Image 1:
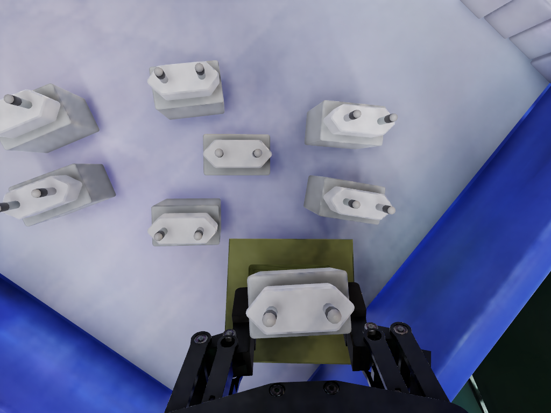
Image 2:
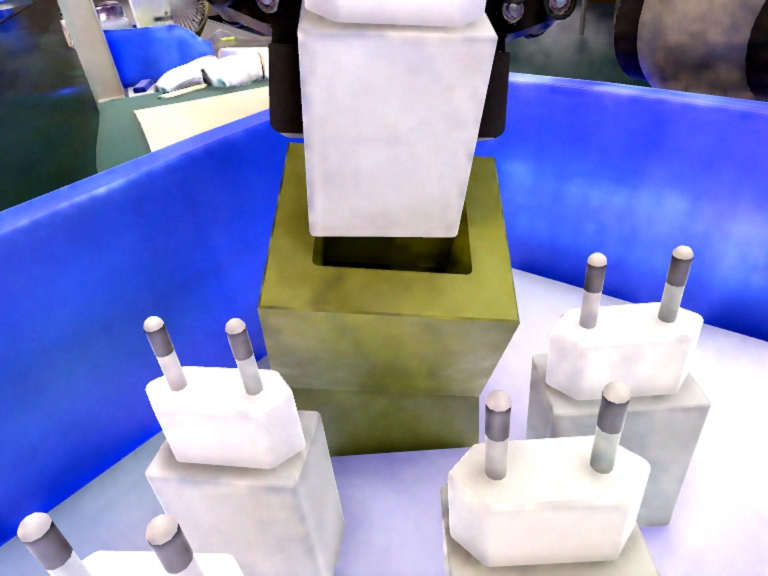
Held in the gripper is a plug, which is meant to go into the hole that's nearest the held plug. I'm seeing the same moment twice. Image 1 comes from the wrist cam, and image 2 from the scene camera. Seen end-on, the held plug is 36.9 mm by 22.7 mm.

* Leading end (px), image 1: [296, 293]
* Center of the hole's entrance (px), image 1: [289, 292]
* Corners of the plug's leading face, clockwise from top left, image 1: [257, 271], [332, 267], [336, 315], [259, 319]
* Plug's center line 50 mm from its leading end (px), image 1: [298, 304]
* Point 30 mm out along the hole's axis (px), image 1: [287, 287]
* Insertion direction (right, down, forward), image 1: [0.05, 0.27, 0.96]
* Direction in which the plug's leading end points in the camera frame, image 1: [0.03, 0.13, 0.99]
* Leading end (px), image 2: [382, 210]
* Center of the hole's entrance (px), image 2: [393, 229]
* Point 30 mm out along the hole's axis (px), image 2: [405, 141]
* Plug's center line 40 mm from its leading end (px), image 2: [392, 56]
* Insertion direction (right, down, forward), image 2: [-0.08, 0.57, 0.82]
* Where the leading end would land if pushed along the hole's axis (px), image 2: [380, 226]
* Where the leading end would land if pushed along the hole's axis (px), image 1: [296, 294]
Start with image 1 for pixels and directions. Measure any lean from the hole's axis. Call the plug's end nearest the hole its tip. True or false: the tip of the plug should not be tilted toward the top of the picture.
True
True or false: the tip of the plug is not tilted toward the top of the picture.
False
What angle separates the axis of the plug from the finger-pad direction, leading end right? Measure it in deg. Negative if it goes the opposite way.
0
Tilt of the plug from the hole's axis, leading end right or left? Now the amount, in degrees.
Left, 1 degree
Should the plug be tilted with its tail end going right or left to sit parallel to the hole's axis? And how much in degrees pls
Left, 1 degree
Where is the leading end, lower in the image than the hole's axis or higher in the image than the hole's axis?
Lower
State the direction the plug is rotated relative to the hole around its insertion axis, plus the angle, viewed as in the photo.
counterclockwise, 4°
